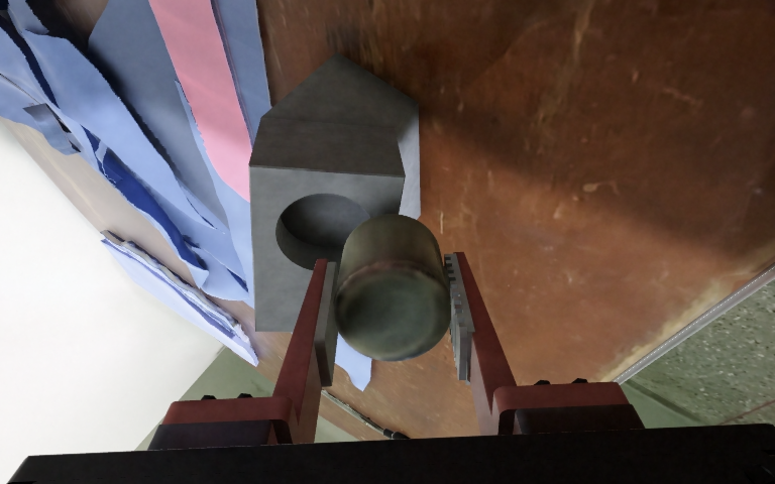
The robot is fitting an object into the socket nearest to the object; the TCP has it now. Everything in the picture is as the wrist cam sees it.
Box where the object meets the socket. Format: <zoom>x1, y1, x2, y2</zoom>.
<zoom>140, 80, 540, 480</zoom>
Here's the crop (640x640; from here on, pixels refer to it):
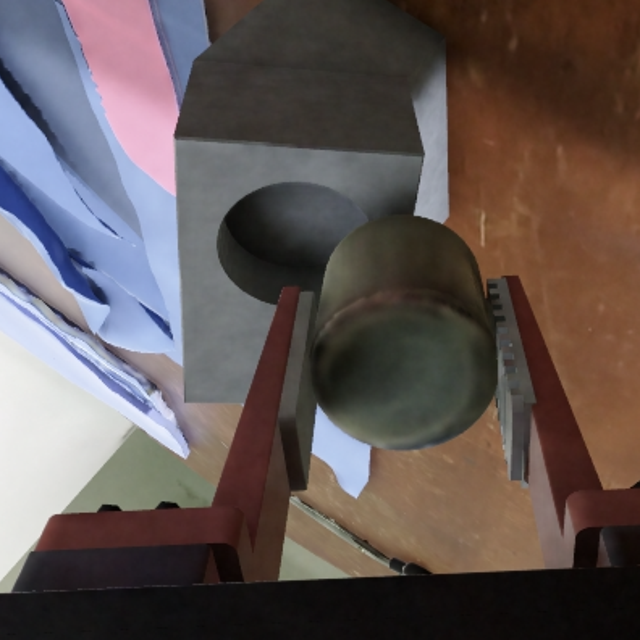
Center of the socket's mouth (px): (296, 248)
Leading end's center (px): (402, 284)
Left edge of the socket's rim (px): (217, 254)
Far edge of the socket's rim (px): (304, 307)
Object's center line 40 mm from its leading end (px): (404, 374)
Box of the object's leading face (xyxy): [324, 212, 479, 351]
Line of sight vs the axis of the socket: 37°
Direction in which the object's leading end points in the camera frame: [0.00, -0.42, 0.91]
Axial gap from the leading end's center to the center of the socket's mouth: 9.5 mm
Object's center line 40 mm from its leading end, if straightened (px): (421, 408)
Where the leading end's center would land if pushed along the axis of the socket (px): (398, 261)
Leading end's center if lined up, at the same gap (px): (296, 272)
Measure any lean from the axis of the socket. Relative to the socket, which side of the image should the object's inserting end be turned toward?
Left
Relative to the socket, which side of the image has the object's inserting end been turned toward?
Right
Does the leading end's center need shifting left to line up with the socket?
Yes
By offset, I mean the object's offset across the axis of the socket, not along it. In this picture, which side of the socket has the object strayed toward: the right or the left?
It has strayed toward the right.
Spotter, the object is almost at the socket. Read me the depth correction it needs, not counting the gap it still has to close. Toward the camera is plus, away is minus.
+6.4 mm
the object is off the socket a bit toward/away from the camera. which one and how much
away, 6.4 mm
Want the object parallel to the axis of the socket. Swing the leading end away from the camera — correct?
No
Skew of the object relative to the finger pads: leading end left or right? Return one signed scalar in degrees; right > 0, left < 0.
0
